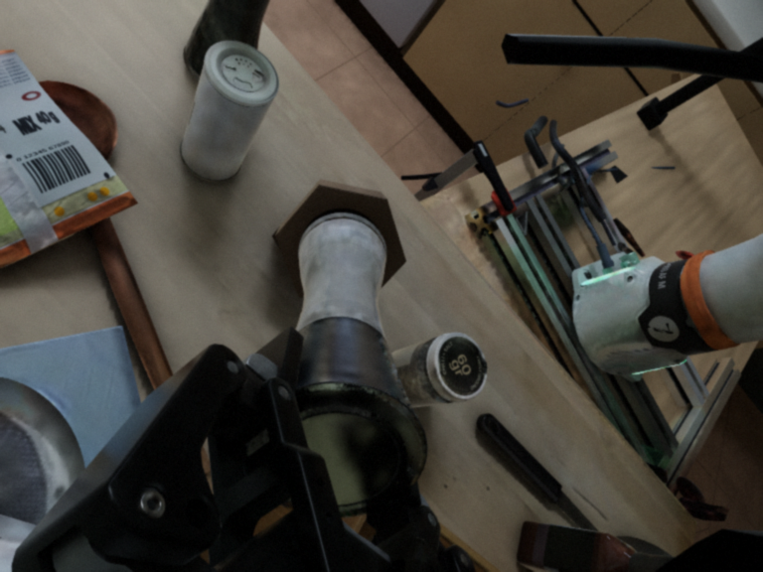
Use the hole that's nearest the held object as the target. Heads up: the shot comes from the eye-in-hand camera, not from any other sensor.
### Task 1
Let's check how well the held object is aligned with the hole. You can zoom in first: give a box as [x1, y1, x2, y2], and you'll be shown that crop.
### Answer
[180, 80, 590, 490]
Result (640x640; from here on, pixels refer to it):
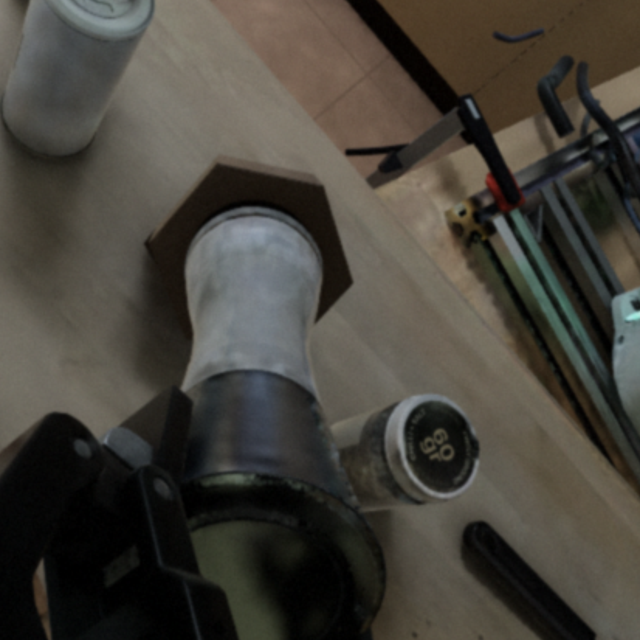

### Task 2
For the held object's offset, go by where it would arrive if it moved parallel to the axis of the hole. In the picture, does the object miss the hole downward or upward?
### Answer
It misses upward in the picture.

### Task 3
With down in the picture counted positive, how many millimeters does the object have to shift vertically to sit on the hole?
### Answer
2.7 mm

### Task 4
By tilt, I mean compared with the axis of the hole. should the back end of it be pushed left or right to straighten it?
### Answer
right

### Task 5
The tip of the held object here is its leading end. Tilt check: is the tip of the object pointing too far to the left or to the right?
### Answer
right

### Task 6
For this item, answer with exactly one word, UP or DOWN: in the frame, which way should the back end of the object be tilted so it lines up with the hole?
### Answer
UP

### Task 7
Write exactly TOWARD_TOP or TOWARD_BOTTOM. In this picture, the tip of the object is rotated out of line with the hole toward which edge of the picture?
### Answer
TOWARD_TOP

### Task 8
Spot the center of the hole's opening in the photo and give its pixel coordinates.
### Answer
[253, 264]

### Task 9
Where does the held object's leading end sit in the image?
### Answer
[254, 273]

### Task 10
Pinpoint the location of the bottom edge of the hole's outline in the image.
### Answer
[254, 325]

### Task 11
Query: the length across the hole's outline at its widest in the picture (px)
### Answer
129

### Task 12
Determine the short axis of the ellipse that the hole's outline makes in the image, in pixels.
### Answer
125

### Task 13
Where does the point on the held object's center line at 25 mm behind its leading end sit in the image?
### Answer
[253, 295]

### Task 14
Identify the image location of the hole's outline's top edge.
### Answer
[251, 199]

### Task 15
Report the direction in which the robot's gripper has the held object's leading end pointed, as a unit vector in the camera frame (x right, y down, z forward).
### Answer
[-0.06, -0.44, 0.90]

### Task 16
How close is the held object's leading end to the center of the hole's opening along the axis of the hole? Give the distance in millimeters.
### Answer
Can't tell exactly from nearly end-on: probably 4 to 41 mm. A side view would help.

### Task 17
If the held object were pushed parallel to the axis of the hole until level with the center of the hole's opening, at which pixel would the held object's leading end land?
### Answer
[252, 259]
